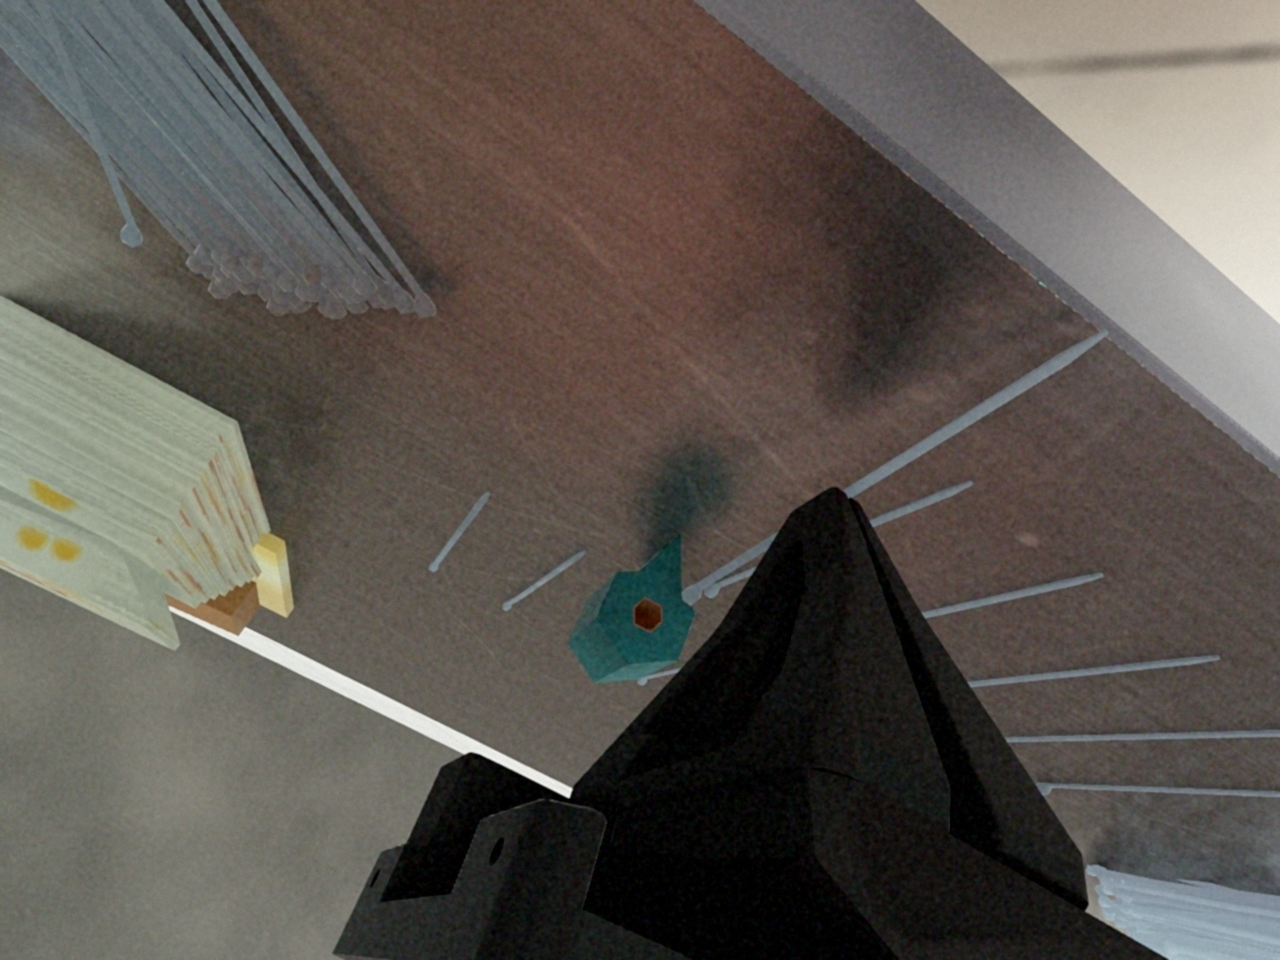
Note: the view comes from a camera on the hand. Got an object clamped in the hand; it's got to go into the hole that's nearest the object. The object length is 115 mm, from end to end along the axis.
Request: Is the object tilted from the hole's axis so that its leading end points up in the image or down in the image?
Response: down
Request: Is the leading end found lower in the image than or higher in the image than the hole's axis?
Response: lower
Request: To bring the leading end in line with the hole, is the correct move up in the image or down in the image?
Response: up
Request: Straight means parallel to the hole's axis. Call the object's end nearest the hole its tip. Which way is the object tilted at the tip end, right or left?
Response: Left
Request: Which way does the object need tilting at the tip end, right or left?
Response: Right
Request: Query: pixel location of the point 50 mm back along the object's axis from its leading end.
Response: (814, 518)
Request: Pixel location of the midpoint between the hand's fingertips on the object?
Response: (824, 505)
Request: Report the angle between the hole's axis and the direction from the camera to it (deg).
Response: 24°
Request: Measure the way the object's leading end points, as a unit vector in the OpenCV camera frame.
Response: [-0.52, 0.48, 0.71]
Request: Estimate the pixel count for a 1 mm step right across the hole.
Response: 3.1
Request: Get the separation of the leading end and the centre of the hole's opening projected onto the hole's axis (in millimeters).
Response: 24 mm
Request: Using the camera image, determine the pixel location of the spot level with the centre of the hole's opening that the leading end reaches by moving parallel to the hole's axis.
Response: (656, 618)
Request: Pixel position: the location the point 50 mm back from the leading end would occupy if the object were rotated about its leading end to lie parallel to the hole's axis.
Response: (775, 539)
